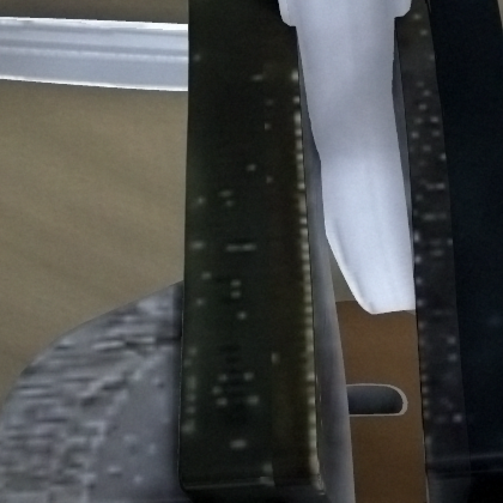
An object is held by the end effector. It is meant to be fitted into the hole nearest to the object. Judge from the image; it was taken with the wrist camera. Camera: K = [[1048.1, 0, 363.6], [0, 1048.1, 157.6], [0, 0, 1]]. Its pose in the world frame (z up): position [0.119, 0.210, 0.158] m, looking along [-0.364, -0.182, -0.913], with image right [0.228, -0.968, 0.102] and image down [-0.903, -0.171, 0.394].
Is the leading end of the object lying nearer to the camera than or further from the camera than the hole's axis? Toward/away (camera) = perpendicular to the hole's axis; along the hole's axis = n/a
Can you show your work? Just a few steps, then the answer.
Leading end at (396, 306), hole at (362, 399)
Gap along the axis ≈ 19.6 mm
Pushed straight in, it lands at (377, 385)
Its miss has a component of 17.9 px further from the camera
Scale that way ≈ 6.17 px/mm
Offset = 17.9 / 6.17 = 2.9 mm
Answer: further
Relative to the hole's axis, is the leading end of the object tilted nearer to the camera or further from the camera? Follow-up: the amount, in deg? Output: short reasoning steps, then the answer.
Leading end at (396, 306)
50 mm back along its center line: (353, 133)
If it were straight, that would be at (467, 3)
The difference has a component of 122.8 px nearer to the camera
At about 7.33 px/mm, that's 122.8 / 7.33 = 16.8 mm
Its back end leans asin(16.8 / 50) = 20° that way, so its leading end points further from the camera
Answer: further, 20 degrees
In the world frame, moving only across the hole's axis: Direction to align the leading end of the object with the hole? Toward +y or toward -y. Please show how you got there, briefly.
Move to the right ≈ -1.7 mm, along [0.04, -0.97, 0.24]
Move further from the camera ≈ -2.9 mm, along [0.43, -0.20, -0.88]
y: -1.7 × -0.97 + -2.9 × -0.2 = 2.2 mm
Answer: +y
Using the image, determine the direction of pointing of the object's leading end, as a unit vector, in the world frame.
[-0.69, -0.34, -0.64]
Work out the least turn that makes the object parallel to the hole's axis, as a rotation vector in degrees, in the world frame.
[3, 17, -12]
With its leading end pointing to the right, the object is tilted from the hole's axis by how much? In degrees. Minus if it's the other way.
8
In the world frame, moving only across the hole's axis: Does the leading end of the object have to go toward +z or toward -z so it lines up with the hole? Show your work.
Move to the right ≈ -1.7 mm, along [0.04, -0.97, 0.24]
Move further from the camera ≈ -2.9 mm, along [0.43, -0.20, -0.88]
z: -1.7 × 0.24 + -2.9 × -0.88 = 2.1 mm
Answer: +z
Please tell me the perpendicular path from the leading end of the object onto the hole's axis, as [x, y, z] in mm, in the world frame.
[-1.3, 2.2, 2.1]
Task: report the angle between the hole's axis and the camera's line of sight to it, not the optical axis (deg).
31 degrees
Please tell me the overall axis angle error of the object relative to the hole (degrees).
21 degrees
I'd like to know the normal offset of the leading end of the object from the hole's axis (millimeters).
3.4 mm
